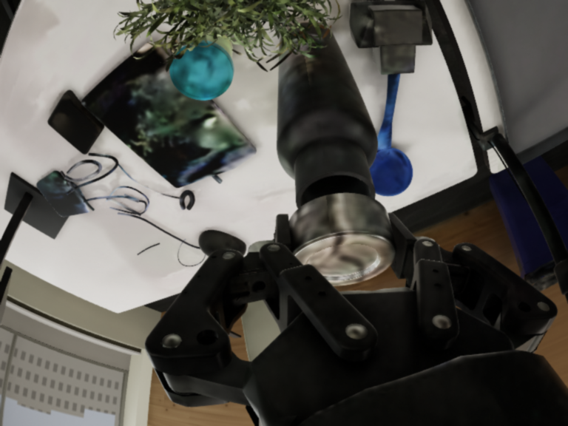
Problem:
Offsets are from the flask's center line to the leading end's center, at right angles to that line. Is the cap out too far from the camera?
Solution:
No
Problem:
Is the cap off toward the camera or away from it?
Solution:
toward
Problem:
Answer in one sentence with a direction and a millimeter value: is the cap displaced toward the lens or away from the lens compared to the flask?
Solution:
It is displaced 2 mm toward the lens.
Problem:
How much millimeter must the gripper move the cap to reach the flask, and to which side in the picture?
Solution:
1 mm to the right
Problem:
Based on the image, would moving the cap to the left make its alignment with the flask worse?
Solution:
Yes
